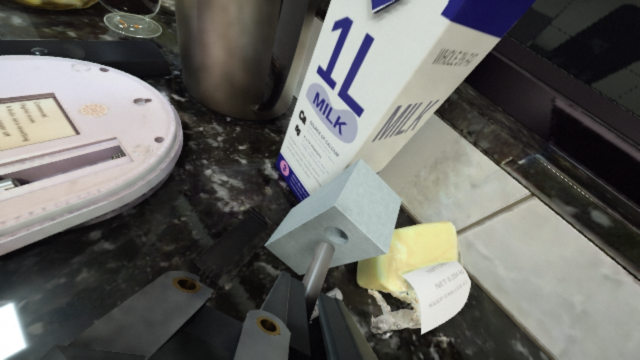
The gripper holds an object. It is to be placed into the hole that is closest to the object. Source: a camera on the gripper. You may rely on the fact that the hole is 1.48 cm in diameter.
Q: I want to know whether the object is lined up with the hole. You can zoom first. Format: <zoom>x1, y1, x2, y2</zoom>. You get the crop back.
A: <zoom>270, 200, 390, 320</zoom>
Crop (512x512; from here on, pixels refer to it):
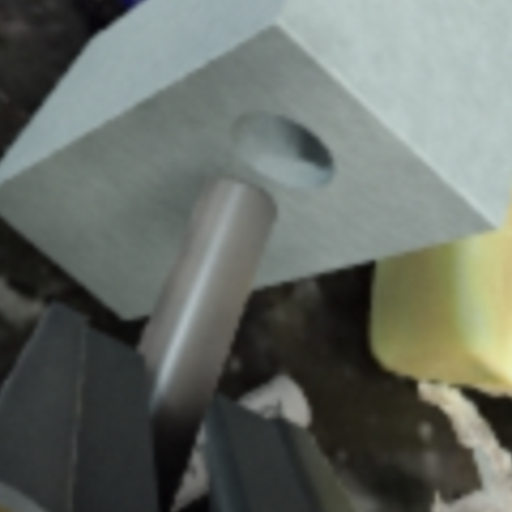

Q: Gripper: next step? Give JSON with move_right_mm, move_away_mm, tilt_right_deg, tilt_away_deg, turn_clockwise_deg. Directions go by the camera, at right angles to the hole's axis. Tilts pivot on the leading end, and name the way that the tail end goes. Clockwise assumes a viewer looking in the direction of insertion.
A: {"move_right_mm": 2.1, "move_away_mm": -5.1, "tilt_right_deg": -5, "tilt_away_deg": -9, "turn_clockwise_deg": 0}
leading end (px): (243, 191)
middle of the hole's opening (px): (282, 151)
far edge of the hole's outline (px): (268, 177)
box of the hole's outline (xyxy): [231, 112, 335, 188]
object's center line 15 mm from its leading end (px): (202, 300)
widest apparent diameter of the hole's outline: 113 px
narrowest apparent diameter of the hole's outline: 61 px
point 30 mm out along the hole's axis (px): (180, 359)
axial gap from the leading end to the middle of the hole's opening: 5 mm
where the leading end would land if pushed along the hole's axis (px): (258, 162)
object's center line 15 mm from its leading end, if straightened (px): (194, 289)
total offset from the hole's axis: 6 mm
